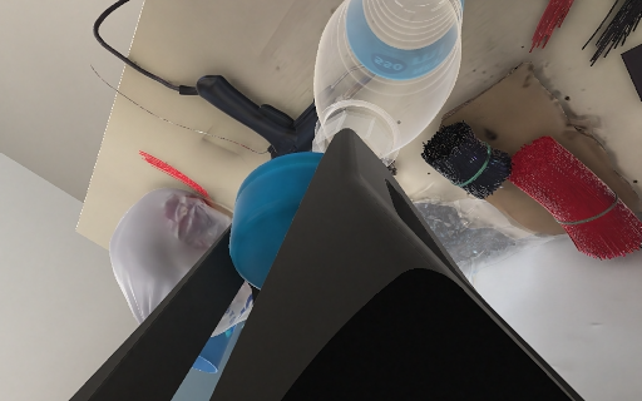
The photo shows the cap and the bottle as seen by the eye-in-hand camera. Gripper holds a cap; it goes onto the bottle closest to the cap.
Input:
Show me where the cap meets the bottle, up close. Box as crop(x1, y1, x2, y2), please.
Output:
crop(110, 0, 460, 350)
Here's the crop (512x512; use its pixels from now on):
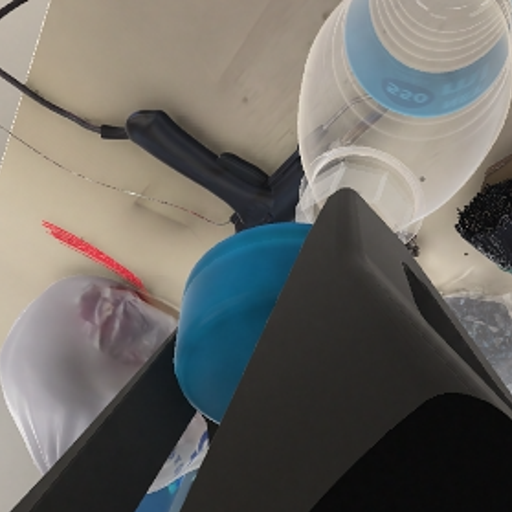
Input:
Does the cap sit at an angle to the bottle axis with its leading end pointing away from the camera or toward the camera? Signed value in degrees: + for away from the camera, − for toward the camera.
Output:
10
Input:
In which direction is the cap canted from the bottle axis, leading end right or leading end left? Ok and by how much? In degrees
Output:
Left, 19 deg
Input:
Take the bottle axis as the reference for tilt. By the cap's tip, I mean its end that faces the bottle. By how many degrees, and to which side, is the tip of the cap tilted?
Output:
19° to the left
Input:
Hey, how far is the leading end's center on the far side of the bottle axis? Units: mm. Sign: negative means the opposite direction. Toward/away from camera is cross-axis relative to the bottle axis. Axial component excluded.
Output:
-16.7
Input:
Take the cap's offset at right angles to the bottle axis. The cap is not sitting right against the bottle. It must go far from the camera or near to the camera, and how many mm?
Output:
Far from the camera, by 16.7 mm.
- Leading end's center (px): (289, 306)
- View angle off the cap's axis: 44 deg
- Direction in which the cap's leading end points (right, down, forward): [-0.06, -0.68, 0.73]
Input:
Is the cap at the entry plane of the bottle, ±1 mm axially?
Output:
No
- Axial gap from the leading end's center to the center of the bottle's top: 37.5 mm
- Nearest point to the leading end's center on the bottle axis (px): (296, 369)
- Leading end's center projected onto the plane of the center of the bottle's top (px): (348, 173)
